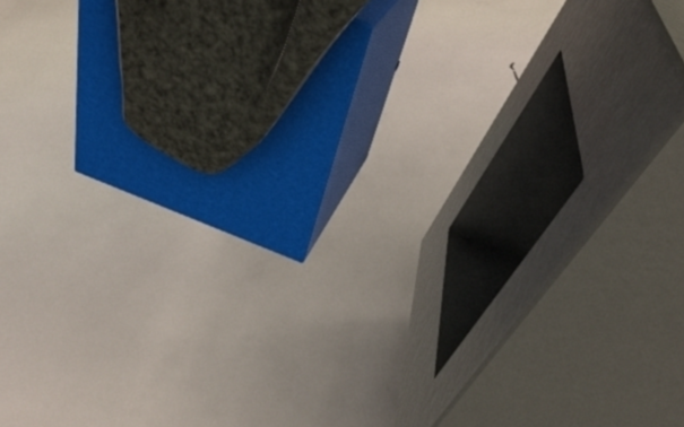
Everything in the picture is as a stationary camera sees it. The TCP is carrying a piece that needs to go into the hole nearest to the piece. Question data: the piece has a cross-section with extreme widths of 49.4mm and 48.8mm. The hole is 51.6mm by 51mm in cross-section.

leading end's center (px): x=371, y=109
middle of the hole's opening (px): x=499, y=209
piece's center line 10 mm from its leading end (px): x=326, y=91
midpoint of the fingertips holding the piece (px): x=239, y=96
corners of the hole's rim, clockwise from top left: x=561, y=48, x=584, y=177, x=433, y=380, x=448, y=228
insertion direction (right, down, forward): [0.91, 0.38, 0.17]
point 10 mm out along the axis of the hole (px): x=454, y=189
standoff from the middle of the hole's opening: 30.7 mm
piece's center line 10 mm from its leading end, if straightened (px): x=326, y=88
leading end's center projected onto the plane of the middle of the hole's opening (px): x=504, y=170

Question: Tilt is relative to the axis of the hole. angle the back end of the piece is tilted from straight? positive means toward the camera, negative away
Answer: -9.8°

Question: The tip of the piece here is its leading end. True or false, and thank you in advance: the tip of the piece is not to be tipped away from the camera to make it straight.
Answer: False

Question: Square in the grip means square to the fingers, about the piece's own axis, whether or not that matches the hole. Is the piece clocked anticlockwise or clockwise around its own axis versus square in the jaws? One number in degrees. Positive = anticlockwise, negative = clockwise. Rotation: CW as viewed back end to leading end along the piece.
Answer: 1.5

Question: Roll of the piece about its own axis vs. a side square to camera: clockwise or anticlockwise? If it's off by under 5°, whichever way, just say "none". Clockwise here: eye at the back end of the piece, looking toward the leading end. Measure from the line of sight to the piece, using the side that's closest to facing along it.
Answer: clockwise

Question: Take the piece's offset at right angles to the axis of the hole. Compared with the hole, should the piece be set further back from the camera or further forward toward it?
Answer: Further forward

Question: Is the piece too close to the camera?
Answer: No.

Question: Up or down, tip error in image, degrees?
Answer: Up 2.3°

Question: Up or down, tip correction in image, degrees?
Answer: Down 2.3°
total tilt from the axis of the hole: 10.0°
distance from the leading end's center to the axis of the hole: 11.7 mm
